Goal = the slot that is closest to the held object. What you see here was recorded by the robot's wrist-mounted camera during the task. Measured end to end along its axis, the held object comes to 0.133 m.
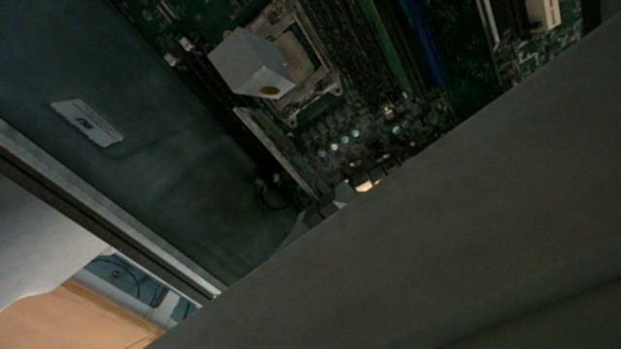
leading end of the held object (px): (248, 109)
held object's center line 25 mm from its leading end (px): (280, 146)
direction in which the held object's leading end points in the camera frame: [-0.66, -0.75, -0.12]
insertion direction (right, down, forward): [-0.56, -0.81, -0.19]
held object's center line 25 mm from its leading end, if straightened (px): (277, 149)
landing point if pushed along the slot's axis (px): (240, 97)
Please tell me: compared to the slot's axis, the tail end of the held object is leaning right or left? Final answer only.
right
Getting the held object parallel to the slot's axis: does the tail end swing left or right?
left
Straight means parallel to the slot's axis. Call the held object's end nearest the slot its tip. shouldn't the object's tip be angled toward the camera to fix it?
yes
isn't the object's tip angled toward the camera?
no
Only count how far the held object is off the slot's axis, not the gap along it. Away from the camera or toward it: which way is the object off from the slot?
toward
